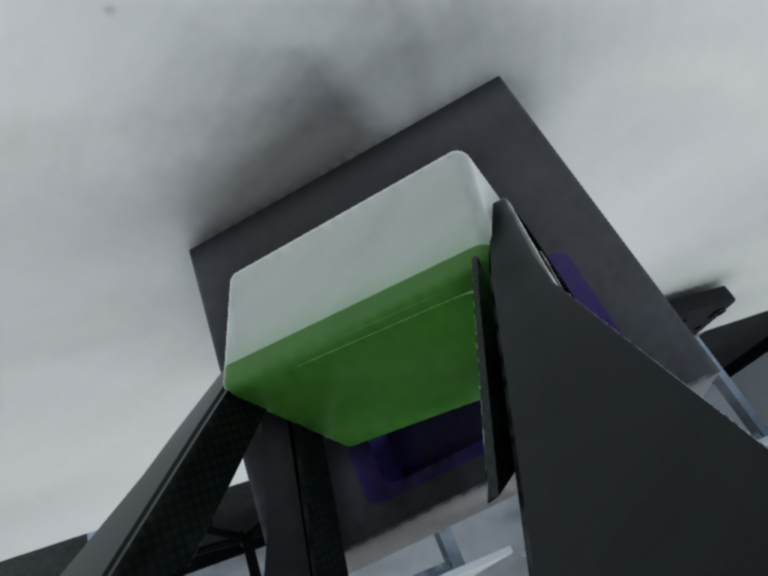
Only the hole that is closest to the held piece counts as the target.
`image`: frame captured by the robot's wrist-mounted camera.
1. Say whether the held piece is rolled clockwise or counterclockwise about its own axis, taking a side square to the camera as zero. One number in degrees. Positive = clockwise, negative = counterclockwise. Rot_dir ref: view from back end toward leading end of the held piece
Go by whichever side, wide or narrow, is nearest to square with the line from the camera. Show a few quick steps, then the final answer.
Across its leading end, its midline runs from (345, 395) to (561, 307)
Square to the camera, that would run from (368, 453) to (519, 258)
So it's rolled about 36° clockwise
So: 36

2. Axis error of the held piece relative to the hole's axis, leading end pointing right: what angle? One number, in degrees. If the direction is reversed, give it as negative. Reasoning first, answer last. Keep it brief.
Leading end at (444, 355)
30 mm back along its center line: (361, 290)
If it were straight, that would be at (403, 302)
The difference has a component of 44.5 px left
At about 5.66 px/mm, that's 44.5 / 5.66 = 7.9 mm
Its back end leans asin(7.9 / 30) = 15° that way, so its leading end points right
So: 15

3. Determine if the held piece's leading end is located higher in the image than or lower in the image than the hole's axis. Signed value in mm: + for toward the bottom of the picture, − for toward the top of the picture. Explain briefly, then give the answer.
Leading end at (444, 355), hole at (469, 373)
Gap along the axis ≈ 8.1 mm
Pushed straight in, it lands at (452, 365)
Its miss has a component of 9.5 px toward the top of the picture
Scale that way ≈ 4.41 px/mm
Offset = 9.5 / 4.41 = 2.2 mm
So: -2.2

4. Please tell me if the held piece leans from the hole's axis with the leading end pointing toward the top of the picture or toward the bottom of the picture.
down

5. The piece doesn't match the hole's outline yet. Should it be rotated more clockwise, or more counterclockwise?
It should be rotated more counterclockwise.

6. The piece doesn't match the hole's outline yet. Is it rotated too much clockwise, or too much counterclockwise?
It's rotated too much clockwise.

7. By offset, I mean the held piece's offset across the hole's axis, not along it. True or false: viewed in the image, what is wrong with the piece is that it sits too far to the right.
False

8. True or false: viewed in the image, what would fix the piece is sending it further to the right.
True
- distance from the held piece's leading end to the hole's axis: 4.3 mm
